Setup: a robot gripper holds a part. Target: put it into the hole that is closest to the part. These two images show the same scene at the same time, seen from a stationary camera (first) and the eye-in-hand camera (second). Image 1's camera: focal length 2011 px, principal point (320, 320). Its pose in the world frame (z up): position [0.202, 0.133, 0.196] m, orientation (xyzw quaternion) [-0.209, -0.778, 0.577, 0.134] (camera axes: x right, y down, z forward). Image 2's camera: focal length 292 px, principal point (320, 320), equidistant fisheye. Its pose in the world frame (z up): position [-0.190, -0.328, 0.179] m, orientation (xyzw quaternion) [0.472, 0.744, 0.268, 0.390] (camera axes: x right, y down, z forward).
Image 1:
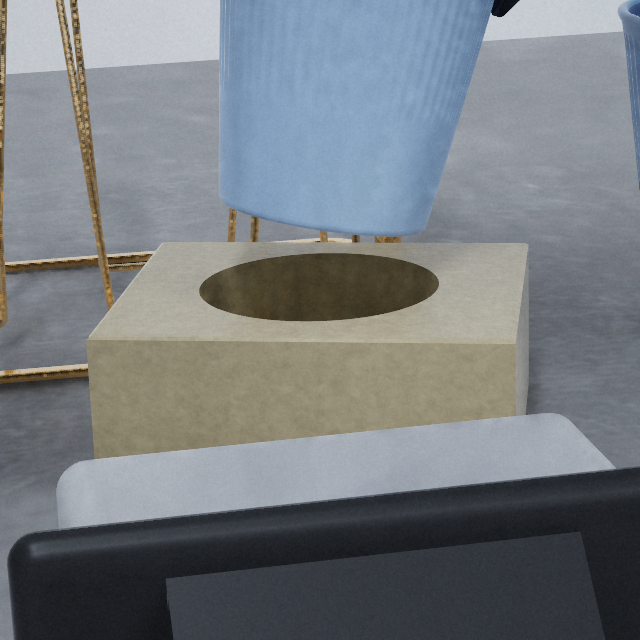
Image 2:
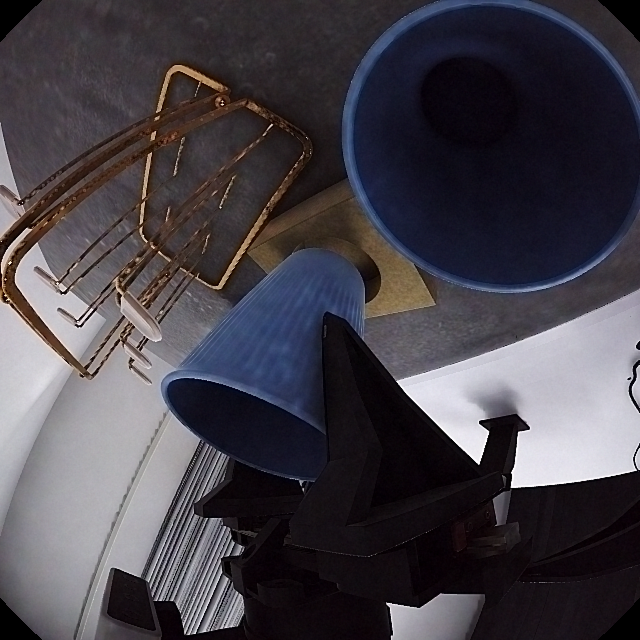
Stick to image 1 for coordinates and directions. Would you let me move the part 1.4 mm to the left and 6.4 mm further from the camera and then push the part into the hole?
No. That move goes the wrong way. Tilt the part's back end 10° to the left and 6° nearer to the camera, pivoting on its leading end. Shift the part 1.4 mm to the left and 6.4 mm nearer to the camera. Then push it straight in.
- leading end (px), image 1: (321, 215)
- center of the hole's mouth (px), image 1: (319, 285)
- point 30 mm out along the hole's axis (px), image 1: (315, 176)
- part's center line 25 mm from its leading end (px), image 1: (335, 123)
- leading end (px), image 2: (321, 286)
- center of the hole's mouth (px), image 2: (334, 275)
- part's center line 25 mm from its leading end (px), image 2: (309, 311)
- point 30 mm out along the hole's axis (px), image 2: (320, 307)
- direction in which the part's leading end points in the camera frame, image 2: [0.27, -0.65, 0.71]
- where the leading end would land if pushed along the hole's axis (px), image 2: (329, 268)
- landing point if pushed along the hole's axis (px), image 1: (324, 278)
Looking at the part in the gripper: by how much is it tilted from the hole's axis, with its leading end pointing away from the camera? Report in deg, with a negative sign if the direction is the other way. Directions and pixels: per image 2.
12
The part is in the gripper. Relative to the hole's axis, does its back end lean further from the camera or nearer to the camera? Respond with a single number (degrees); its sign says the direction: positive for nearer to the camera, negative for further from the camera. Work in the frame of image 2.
12
